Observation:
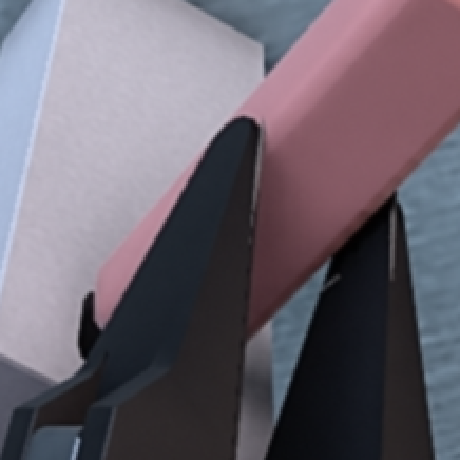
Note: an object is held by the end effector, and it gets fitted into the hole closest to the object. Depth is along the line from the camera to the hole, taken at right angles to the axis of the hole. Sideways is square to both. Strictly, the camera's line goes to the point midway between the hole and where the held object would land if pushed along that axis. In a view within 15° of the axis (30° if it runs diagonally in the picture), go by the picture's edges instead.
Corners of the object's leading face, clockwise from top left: (88, 280), (193, 336), (199, 394), (87, 335)
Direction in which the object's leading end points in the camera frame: [-0.56, 0.74, 0.36]
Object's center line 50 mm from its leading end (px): (424, 30)
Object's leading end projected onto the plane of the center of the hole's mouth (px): (135, 344)

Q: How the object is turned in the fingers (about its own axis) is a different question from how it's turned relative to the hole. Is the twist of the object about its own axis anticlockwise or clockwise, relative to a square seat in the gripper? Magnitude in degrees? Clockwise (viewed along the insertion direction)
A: Clockwise, 5 deg

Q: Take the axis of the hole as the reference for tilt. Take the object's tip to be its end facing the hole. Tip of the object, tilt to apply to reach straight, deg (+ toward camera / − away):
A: -7°

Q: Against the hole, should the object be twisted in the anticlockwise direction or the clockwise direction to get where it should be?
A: clockwise

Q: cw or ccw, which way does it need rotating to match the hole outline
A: cw
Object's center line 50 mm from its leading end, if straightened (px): (413, 48)
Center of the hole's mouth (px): (148, 355)
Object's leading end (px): (143, 336)
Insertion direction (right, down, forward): [-0.51, 0.72, 0.48]

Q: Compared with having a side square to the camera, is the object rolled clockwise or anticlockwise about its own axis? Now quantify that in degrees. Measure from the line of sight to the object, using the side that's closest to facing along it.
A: Anticlockwise, 30 deg
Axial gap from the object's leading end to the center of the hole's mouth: 1.6 mm
